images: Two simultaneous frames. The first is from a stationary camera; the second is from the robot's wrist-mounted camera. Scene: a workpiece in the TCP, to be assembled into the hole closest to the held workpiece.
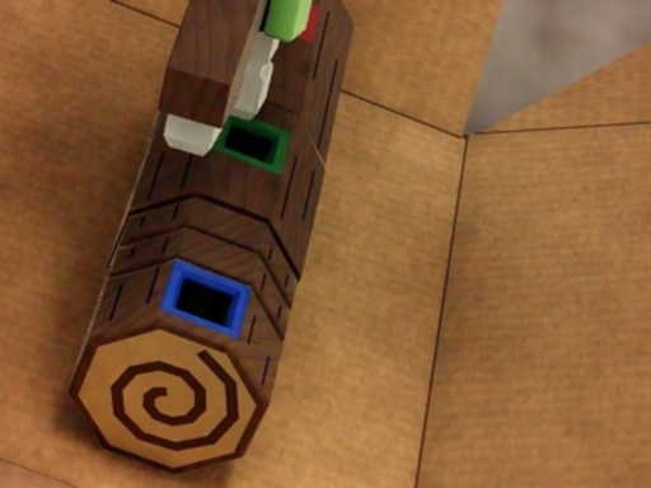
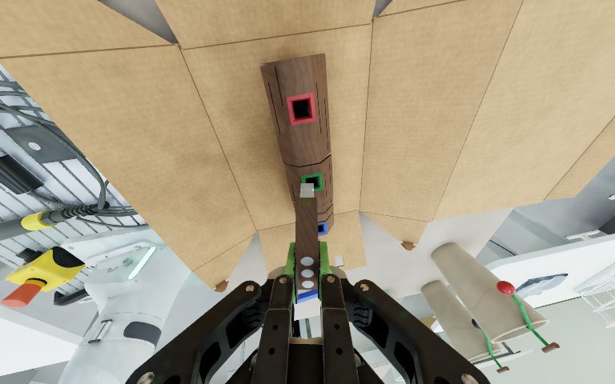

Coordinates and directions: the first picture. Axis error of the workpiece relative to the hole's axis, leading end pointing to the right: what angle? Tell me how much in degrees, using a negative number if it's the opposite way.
10

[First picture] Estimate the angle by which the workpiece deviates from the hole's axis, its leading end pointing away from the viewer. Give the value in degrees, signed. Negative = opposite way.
-7

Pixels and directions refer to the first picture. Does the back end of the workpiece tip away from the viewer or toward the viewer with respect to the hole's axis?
Away

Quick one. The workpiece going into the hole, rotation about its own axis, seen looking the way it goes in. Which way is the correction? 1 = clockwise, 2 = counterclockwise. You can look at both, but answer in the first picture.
2

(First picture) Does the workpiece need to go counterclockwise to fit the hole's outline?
Yes
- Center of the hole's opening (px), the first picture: (250, 140)
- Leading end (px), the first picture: (238, 110)
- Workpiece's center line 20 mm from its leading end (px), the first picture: (252, 46)
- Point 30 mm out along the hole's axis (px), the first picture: (287, 56)
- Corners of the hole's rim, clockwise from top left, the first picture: (230, 117), (278, 135), (270, 163), (222, 145)
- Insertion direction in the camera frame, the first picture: [-0.35, 0.73, 0.59]
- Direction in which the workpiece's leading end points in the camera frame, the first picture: [-0.21, 0.84, 0.49]
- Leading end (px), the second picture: (307, 187)
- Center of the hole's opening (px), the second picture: (312, 183)
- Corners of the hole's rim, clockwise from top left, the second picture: (304, 178), (318, 176), (319, 187), (306, 190)
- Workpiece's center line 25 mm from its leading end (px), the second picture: (307, 200)
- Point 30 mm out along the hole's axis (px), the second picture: (318, 201)
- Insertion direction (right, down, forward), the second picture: [-0.16, -0.57, 0.80]
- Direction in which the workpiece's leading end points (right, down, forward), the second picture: [0.01, -0.49, 0.87]
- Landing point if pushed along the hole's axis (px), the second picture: (306, 183)
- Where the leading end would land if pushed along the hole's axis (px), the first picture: (230, 129)
